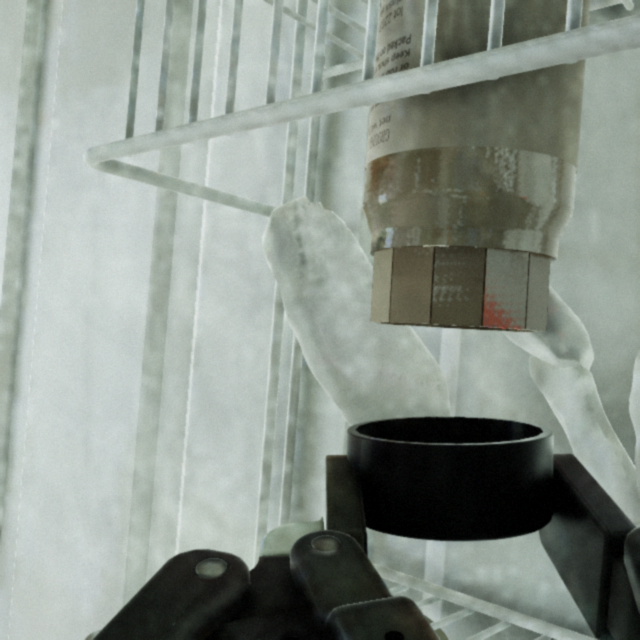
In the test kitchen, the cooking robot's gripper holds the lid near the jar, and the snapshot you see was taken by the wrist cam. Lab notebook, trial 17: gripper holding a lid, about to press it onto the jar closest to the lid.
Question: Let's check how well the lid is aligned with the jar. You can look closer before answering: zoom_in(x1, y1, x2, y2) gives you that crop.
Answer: zoom_in(270, 280, 570, 580)
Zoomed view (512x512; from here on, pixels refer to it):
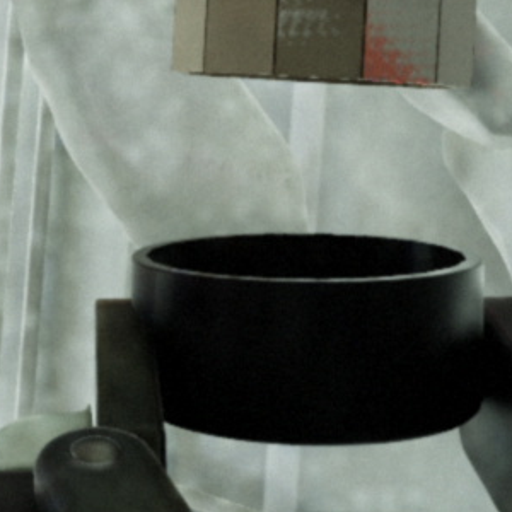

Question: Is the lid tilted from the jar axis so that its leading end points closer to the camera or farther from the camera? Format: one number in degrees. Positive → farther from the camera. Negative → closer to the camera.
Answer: -1

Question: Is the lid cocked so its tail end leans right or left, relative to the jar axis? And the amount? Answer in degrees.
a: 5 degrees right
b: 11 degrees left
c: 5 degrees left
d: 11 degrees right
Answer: a

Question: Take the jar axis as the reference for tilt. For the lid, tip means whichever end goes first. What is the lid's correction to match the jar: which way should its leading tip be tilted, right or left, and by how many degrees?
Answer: Right, 5 degrees
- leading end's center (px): x=302, y=253
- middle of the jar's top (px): x=318, y=81
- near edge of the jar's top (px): x=319, y=79
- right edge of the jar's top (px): x=472, y=91
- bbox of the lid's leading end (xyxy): [131, 232, 482, 281]
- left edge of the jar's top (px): x=171, y=72
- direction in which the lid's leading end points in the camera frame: [-0.02, -1.00, 0.01]
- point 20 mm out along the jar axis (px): x=309, y=232
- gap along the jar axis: 22.5 mm
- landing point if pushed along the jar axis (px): x=313, y=81
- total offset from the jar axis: 3.0 mm
